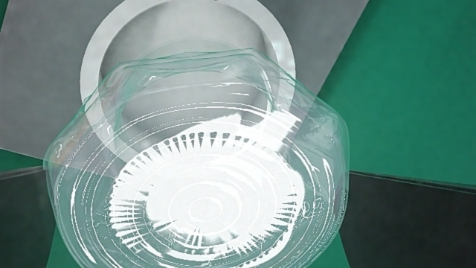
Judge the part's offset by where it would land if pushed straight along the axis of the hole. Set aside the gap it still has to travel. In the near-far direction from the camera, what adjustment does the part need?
Move it nearer the camera.

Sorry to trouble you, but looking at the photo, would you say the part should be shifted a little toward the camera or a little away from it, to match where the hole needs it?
toward

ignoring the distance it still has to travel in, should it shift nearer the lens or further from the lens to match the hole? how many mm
nearer the lens, 4 mm

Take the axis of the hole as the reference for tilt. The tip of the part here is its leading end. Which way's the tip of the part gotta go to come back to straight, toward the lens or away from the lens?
Away

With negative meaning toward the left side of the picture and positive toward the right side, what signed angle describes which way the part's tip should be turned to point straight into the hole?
-5°
